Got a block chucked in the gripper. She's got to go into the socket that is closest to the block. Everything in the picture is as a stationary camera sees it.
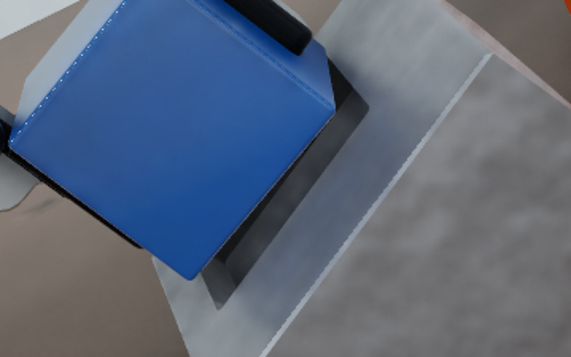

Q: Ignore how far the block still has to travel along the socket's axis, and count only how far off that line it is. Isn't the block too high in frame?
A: Yes
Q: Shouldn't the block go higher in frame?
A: No
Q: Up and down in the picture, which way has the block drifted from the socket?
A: Up
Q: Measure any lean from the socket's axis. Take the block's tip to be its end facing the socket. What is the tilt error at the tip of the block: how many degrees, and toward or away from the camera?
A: 5° toward the camera
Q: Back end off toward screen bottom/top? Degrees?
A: Toward screen top, 3°
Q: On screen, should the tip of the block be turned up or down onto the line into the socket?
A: up
